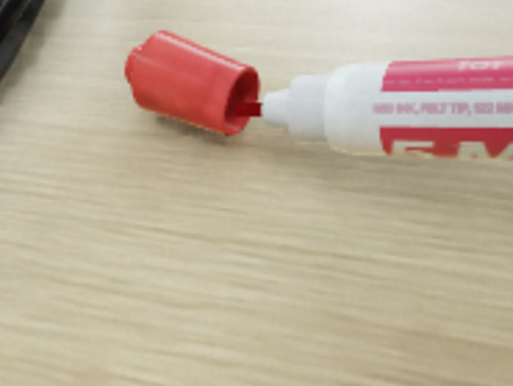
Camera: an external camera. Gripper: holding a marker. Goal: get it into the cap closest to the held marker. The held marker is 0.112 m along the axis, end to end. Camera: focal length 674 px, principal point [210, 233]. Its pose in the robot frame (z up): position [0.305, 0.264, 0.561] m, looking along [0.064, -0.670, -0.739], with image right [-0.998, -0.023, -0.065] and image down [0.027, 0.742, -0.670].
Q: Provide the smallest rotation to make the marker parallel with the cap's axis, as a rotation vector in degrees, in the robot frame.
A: [-8, -12, -11]
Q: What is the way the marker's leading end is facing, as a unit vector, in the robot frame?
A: [0.90, -0.37, -0.25]
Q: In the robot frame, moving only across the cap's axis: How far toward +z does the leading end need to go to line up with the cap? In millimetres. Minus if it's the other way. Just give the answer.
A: -4.0
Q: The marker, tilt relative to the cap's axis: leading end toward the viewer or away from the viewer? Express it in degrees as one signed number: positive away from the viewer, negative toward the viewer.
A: 2
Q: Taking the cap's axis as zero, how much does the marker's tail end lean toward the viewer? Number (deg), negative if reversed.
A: 2
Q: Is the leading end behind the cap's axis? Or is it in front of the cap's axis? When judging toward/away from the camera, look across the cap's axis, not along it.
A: In front
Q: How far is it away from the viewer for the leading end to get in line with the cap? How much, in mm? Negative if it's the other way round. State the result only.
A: 7.8
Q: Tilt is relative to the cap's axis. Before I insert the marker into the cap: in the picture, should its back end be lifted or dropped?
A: Dropped
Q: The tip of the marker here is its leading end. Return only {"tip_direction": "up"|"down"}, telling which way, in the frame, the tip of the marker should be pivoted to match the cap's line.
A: {"tip_direction": "up"}
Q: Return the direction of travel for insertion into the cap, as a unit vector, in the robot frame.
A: [0.83, -0.55, 0.00]
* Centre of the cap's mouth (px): [241, 102]
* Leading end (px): [237, 109]
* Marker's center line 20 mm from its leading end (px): [333, 109]
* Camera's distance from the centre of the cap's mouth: 14.6 cm
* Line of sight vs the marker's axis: 63°
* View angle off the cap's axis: 63°
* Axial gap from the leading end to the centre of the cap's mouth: 3.7 mm
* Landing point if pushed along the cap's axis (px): [222, 104]
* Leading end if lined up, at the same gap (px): [256, 107]
